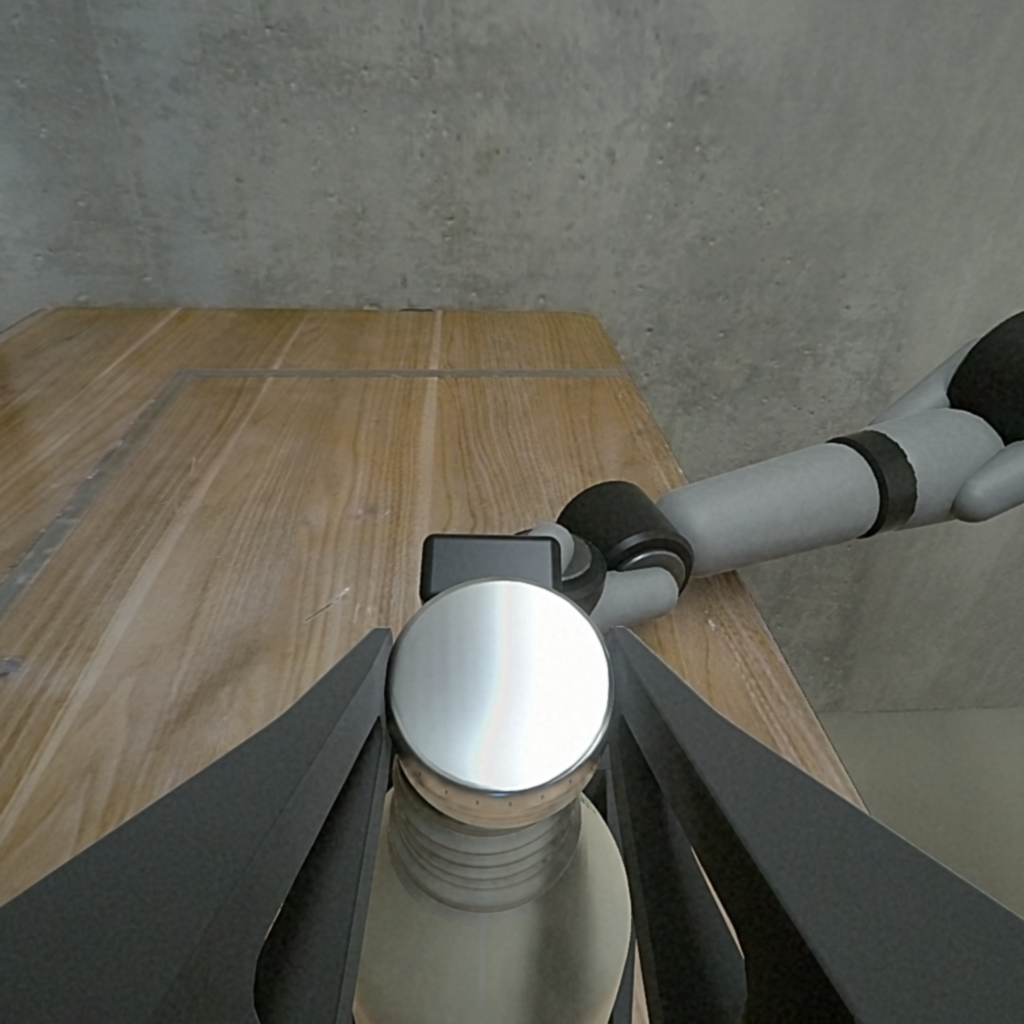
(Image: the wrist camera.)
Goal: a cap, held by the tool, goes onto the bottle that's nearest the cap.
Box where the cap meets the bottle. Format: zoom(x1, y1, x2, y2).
zoom(260, 570, 620, 930)
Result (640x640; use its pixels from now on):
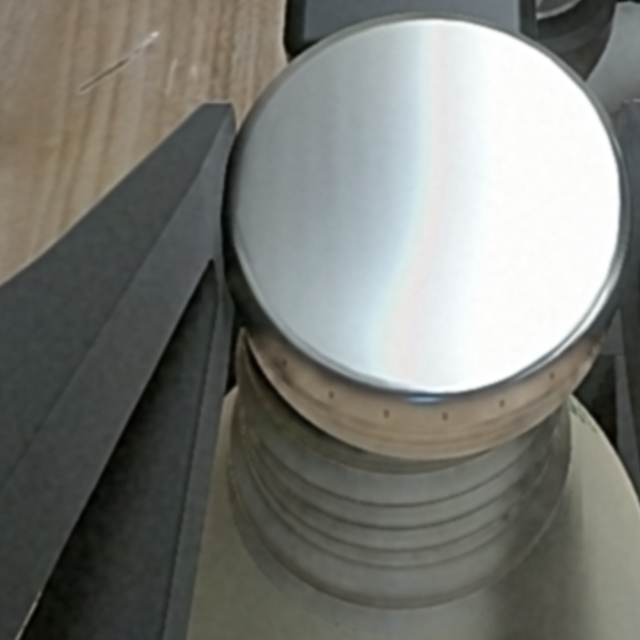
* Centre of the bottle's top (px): (403,307)

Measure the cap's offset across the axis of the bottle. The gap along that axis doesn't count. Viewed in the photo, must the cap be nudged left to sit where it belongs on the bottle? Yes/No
Yes
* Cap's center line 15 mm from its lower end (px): (427,193)
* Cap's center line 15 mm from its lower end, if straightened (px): (430,147)
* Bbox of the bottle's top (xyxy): [241, 185, 563, 459]

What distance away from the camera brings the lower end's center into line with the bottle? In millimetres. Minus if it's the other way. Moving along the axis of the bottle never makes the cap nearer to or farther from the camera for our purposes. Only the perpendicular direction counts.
-1.0

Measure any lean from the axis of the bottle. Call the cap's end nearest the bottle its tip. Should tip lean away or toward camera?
toward

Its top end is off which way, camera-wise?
Toward the camera.
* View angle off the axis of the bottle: 37°

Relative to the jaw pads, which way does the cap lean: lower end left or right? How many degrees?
0°
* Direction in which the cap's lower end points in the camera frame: [-0.02, 0.60, 0.80]
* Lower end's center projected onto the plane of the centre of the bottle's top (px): (425,299)
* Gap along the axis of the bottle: 7.4 mm
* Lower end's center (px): (426,252)
